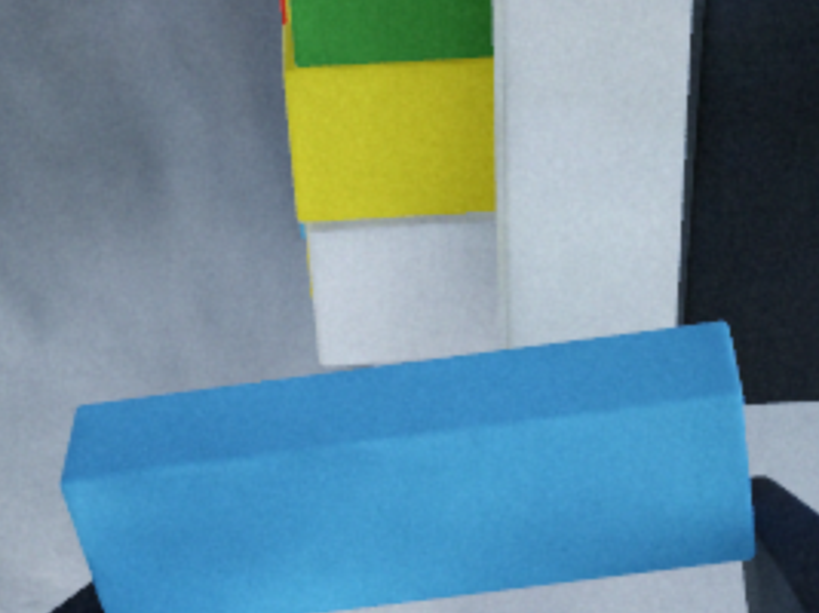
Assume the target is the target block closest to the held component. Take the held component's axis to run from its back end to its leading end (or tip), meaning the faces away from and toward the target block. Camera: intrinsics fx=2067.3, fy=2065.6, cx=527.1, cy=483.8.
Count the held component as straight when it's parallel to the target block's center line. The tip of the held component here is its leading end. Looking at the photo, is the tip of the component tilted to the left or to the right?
To the right.
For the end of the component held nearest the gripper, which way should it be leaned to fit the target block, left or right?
right
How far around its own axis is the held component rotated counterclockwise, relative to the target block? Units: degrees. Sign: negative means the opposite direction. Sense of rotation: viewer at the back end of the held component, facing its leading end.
6
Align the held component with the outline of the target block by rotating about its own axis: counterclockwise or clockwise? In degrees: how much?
Clockwise, 6°
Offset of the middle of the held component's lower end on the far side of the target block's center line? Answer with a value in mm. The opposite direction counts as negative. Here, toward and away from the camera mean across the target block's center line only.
4
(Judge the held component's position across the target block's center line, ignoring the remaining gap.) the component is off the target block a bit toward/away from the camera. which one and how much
away, 4 mm
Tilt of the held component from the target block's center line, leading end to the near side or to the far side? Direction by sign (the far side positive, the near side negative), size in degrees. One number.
1
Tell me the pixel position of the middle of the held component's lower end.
(415, 442)
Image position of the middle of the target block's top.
(392, 144)
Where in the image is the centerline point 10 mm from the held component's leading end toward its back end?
(415, 522)
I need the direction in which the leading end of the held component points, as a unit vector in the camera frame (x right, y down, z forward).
[-0.04, -0.62, 0.78]
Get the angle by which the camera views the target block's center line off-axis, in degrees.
30°
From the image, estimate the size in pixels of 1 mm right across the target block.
10.8
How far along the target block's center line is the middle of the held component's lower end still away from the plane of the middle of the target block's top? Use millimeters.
39 mm
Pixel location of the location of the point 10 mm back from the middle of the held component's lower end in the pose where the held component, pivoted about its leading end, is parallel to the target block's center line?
(422, 523)
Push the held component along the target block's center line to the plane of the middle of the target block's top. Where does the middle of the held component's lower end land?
(392, 186)
